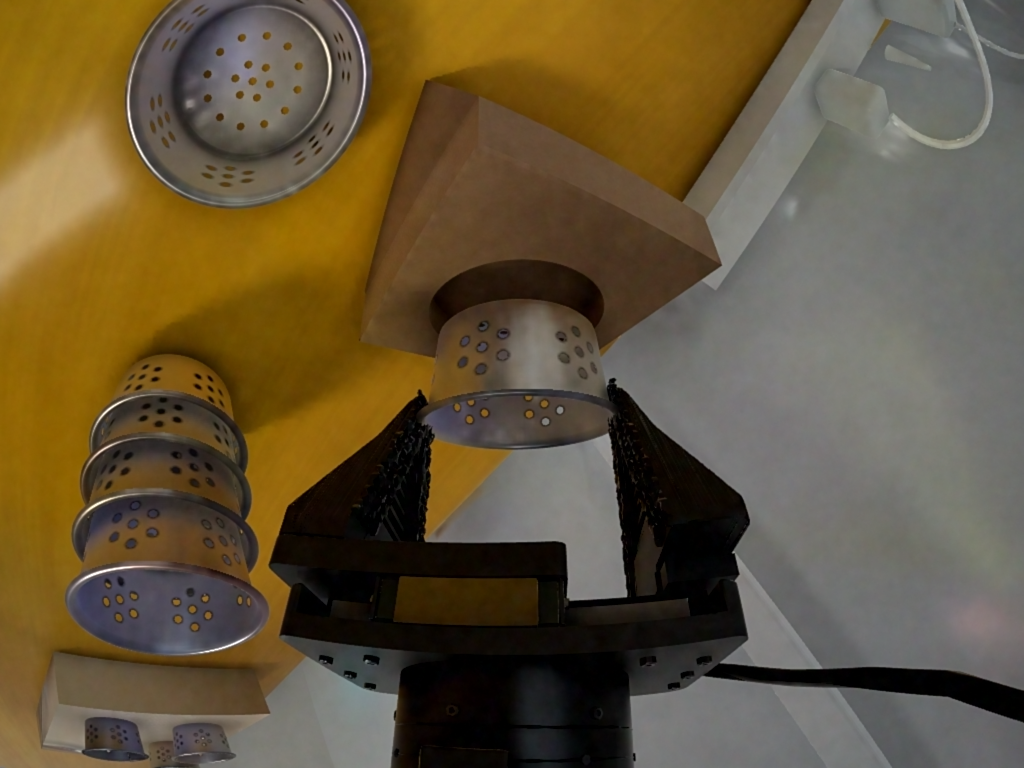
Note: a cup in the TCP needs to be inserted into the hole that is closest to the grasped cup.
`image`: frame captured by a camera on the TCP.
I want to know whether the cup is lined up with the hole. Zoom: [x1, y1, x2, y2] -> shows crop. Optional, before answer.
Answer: [320, 160, 610, 450]
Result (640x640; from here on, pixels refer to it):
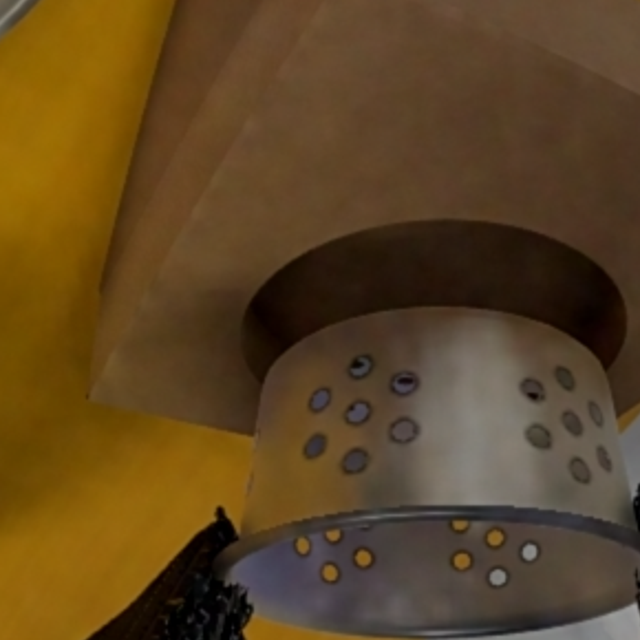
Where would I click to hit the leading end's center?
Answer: (435, 388)
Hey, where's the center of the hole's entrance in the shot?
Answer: (434, 344)
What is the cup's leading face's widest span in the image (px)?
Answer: 341 px
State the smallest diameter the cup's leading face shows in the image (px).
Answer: 152 px
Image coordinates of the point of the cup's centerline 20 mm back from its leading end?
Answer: (437, 496)
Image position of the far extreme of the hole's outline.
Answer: (439, 435)
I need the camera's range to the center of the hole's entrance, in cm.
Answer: 17.9 cm
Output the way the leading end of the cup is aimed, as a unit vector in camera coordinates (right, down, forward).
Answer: [-0.02, -0.94, 0.35]
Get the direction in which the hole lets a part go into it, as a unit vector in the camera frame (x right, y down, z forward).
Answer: [-0.04, -0.90, 0.42]
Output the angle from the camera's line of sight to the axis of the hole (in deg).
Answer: 57°
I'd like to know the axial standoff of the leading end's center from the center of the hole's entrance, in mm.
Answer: 5 mm
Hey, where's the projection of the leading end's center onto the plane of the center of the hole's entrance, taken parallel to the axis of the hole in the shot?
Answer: (433, 363)
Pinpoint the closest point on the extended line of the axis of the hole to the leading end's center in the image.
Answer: (436, 369)
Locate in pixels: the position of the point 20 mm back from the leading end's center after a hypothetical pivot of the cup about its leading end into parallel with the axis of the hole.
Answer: (441, 492)
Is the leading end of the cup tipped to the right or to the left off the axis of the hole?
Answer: Right
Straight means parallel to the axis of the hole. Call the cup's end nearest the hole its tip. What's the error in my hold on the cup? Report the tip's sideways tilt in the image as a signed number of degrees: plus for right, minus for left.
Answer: 2°
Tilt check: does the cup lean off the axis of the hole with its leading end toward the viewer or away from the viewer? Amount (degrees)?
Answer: Toward, 5°
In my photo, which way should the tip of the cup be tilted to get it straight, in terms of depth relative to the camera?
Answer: Away from the camera
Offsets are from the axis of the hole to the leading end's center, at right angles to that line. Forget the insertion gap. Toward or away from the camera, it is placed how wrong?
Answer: Too far away from the camera
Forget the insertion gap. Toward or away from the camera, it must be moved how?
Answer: Toward the camera
